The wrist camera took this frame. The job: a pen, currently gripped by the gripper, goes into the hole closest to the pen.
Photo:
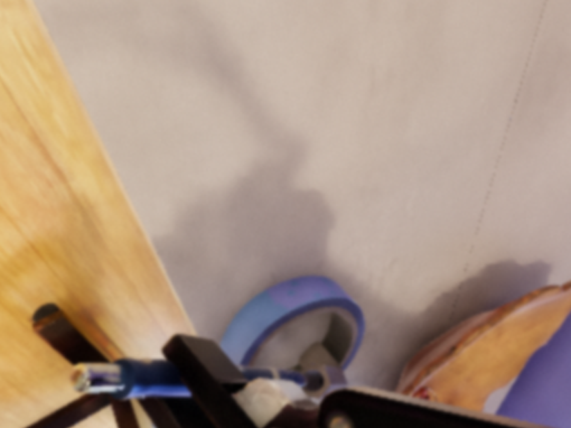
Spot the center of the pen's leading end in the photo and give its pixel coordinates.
(305, 380)
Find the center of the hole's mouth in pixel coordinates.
(312, 380)
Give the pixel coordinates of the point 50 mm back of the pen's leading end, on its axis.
(268, 380)
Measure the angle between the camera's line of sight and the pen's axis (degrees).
20 degrees
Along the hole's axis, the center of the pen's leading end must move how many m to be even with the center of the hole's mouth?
Unclear from this far: roughly 0.0040 to 0.0270 m. A closer look would help.
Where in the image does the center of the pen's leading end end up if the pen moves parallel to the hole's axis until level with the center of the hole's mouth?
(310, 380)
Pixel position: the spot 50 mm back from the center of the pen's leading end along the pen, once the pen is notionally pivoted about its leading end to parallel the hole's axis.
(268, 379)
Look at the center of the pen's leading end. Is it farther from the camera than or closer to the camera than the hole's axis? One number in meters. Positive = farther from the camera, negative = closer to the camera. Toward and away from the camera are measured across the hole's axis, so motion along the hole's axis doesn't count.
0.0017
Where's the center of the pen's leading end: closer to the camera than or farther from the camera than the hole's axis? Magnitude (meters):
Farther, 0.0017 m
